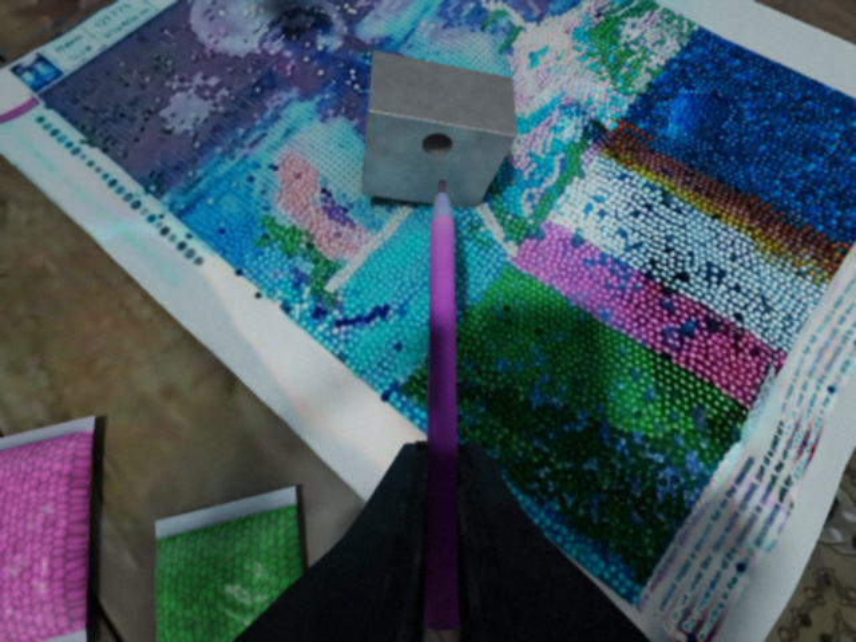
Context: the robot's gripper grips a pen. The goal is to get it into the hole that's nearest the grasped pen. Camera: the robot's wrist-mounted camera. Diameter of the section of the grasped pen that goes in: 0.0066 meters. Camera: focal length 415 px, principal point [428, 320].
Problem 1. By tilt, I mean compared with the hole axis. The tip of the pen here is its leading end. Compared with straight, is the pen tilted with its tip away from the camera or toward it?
It's tilted with its tip away from the camera.
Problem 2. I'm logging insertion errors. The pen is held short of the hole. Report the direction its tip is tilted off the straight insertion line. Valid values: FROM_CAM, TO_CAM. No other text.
FROM_CAM
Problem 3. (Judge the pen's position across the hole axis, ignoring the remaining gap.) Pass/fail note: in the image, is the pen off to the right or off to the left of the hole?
Off to the right
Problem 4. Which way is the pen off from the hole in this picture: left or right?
right
